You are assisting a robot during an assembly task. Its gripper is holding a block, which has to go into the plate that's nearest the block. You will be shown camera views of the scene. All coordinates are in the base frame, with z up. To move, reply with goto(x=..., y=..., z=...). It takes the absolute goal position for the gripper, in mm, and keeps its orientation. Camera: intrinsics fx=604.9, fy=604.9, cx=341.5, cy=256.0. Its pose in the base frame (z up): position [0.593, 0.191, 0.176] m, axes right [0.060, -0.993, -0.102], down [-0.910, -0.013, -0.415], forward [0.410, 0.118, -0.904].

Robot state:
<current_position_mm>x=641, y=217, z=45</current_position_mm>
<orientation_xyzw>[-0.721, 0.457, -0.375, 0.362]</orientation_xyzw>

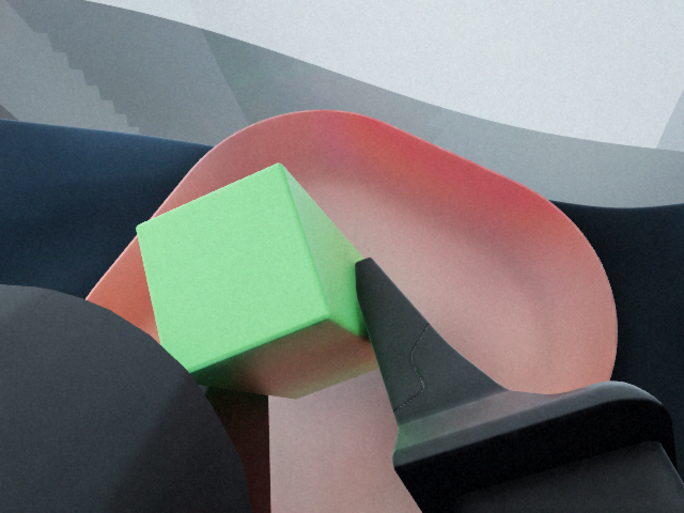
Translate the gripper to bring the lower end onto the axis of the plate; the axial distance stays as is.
goto(x=641, y=218, z=45)

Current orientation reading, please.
[-0.721, 0.457, -0.375, 0.362]

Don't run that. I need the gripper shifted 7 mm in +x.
goto(x=648, y=217, z=45)
